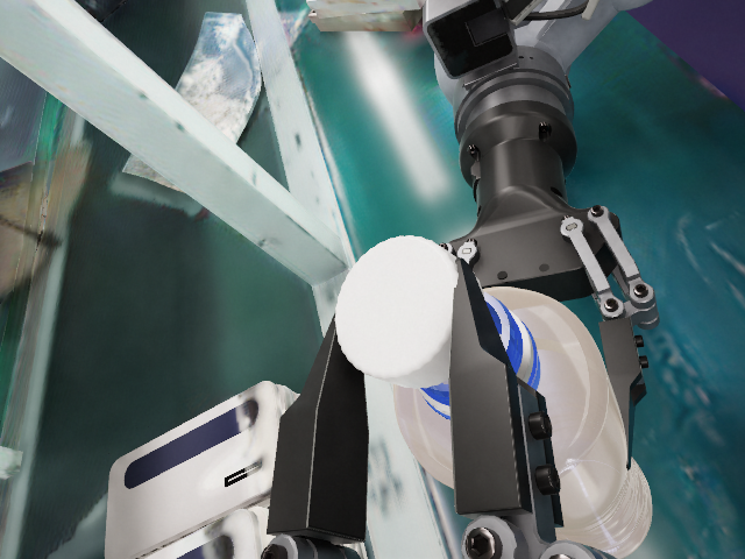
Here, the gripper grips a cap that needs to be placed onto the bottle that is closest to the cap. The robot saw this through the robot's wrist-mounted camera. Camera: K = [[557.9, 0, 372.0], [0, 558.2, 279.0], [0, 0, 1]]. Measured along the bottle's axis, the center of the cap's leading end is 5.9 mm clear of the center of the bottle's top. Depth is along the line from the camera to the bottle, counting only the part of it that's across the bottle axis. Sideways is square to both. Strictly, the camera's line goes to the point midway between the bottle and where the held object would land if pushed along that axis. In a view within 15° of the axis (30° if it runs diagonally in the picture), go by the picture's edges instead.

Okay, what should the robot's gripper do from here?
Tilt the cap's top 12.0 degrees to the right and 3.1 degrees away from the viewer, pivoting on its bottom. Move the cap 3.0 mm to the right and 6.8 mm toward the viewer. Then guide it straight on.
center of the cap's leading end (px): (422, 319)
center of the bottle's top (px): (453, 337)
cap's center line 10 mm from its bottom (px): (402, 309)
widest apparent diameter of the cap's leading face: 139 px
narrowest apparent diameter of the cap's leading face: 115 px
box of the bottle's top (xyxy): [402, 287, 509, 391]
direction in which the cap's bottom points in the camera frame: [0.58, 0.31, 0.76]
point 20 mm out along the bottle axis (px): (423, 302)
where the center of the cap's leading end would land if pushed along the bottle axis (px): (430, 328)
